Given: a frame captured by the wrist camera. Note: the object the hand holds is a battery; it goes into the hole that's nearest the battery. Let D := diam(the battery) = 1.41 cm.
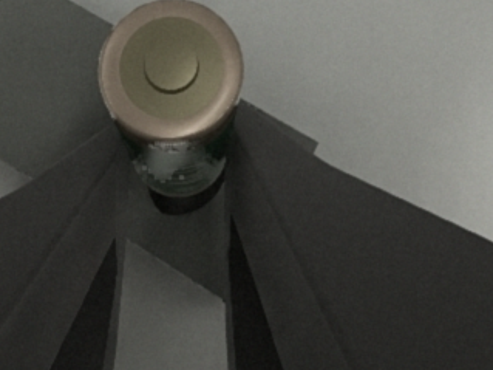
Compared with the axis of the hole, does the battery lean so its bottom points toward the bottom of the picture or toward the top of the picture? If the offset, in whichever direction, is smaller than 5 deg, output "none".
none
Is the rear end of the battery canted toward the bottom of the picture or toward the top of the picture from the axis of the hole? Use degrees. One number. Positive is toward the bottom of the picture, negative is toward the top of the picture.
-2
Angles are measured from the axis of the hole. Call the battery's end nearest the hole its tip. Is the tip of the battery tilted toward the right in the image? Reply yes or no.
no
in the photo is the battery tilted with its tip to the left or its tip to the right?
left
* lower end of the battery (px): x=179, y=147
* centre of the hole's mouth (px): x=175, y=158
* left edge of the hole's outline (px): x=122, y=158
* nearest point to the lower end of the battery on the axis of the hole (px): x=167, y=148
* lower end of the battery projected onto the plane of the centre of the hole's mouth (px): x=186, y=157
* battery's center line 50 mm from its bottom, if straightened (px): x=129, y=77
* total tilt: 5 deg
